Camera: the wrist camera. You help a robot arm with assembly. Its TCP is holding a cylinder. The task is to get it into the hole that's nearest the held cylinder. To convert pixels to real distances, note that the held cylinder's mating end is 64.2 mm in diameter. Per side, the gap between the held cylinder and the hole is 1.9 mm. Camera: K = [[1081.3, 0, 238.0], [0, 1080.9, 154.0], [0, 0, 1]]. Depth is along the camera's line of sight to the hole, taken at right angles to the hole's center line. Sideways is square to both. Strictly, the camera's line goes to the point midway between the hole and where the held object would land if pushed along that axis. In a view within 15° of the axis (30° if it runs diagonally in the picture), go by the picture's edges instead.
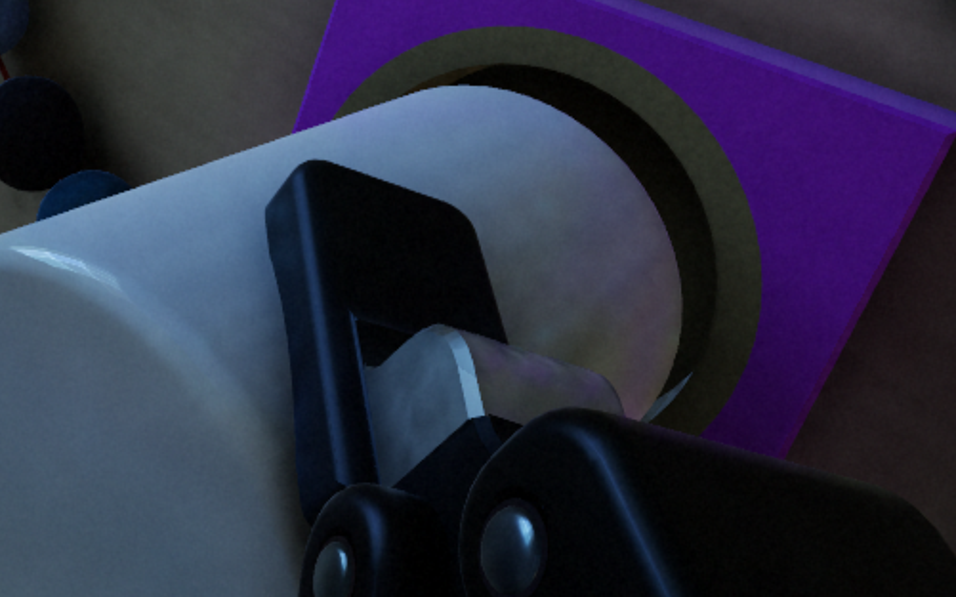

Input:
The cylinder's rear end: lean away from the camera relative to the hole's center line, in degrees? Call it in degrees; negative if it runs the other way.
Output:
9
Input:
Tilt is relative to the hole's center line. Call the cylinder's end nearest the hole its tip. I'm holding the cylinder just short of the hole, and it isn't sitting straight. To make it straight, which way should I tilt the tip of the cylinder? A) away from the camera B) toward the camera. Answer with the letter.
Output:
A
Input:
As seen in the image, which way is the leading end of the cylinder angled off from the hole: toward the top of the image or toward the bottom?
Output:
top
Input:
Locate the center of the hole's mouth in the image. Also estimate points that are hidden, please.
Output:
(502, 262)
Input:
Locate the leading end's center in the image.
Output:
(486, 272)
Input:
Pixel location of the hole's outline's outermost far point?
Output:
(354, 344)
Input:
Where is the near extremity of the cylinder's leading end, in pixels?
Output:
(648, 185)
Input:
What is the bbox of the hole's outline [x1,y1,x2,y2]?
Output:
[328, 64, 716, 455]
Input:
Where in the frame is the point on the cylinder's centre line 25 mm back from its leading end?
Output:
(410, 326)
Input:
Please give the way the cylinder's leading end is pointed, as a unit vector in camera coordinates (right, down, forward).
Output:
[0.62, -0.23, 0.75]
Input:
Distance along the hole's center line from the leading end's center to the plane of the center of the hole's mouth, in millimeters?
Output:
8 mm
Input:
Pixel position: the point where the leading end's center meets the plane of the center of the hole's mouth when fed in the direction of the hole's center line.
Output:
(503, 262)
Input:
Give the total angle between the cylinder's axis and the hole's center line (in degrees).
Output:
9
